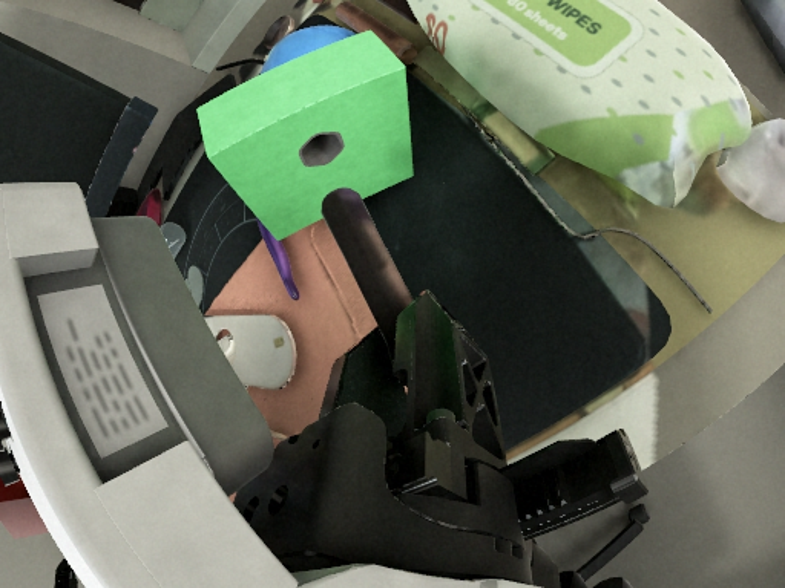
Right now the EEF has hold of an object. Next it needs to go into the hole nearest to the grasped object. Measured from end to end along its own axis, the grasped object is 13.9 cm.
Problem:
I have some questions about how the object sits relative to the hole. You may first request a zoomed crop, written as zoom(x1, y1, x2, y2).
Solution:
zoom(180, 50, 500, 370)
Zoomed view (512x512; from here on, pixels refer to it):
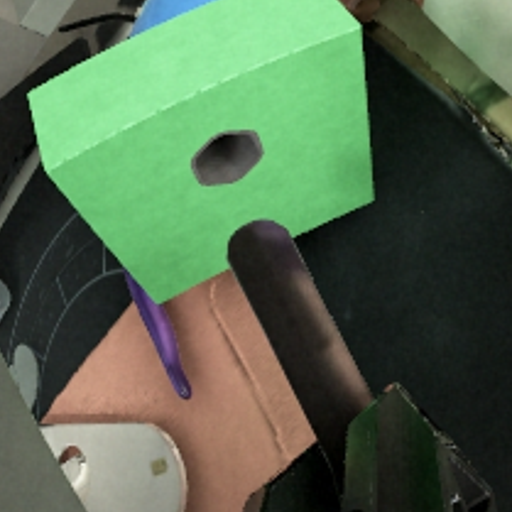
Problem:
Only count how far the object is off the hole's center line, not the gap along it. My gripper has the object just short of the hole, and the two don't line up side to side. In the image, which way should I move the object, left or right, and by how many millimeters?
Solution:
Right, 3.9 mm
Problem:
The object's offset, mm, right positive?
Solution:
-3.9 mm
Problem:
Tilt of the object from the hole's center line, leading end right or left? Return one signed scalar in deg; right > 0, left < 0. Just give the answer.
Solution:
0
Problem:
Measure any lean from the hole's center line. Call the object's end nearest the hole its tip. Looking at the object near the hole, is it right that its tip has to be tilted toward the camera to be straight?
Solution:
Yes
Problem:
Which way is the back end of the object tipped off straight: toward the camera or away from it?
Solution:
The back end is tipped toward the camera.
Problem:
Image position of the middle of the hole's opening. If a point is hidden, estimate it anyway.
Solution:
[227, 158]
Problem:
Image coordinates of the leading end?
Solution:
[252, 236]
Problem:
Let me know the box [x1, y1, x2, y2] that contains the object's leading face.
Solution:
[225, 215, 279, 257]
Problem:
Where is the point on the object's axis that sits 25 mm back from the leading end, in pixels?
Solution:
[286, 304]
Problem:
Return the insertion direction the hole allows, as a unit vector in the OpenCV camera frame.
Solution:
[-0.44, -0.85, 0.30]
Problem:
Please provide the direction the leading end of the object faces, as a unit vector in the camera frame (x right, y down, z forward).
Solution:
[-0.42, -0.82, 0.40]
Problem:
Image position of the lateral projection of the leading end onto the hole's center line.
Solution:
[265, 230]
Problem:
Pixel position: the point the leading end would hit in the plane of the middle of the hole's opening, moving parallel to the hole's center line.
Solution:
[216, 164]
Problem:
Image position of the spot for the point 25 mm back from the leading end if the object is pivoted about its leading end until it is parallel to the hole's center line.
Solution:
[289, 308]
